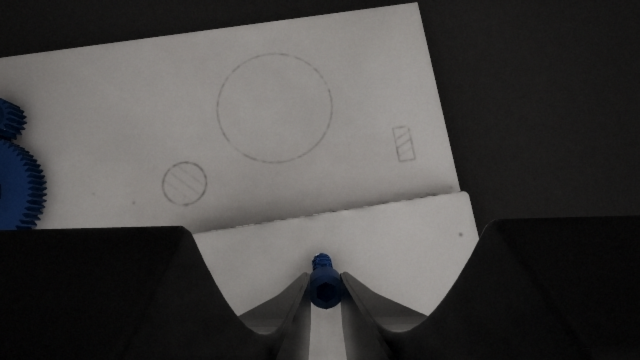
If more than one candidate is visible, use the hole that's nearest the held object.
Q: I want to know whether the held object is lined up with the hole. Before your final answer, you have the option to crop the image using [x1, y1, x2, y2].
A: [260, 210, 360, 310]
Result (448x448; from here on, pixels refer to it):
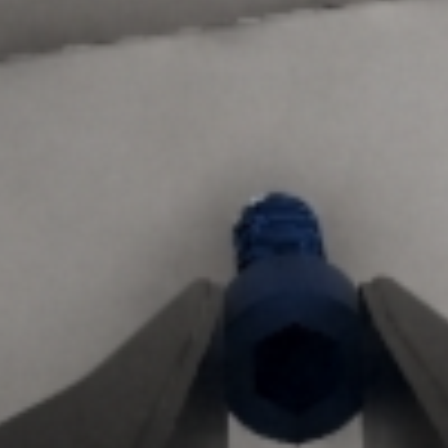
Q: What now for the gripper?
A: Swing the held object's rear end 18.3° up in the image, pivoting on its leading end. Move the held object 1.1 mm down in the image. Then guide it straight in.
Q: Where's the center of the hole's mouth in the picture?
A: (276, 238)
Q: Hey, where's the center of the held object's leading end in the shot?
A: (277, 233)
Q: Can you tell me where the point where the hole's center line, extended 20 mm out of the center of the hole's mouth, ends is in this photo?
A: (280, 249)
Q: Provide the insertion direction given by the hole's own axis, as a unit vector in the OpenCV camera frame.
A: [-0.02, 0.17, 0.98]
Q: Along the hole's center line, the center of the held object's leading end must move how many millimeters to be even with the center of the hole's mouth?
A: Unclear from nearly end-on: about 11 to 29 mm. A side view would help.
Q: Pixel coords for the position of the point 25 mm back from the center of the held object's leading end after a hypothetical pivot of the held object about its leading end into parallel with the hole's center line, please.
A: (284, 250)
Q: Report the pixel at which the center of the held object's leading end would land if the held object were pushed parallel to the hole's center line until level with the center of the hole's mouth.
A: (274, 226)
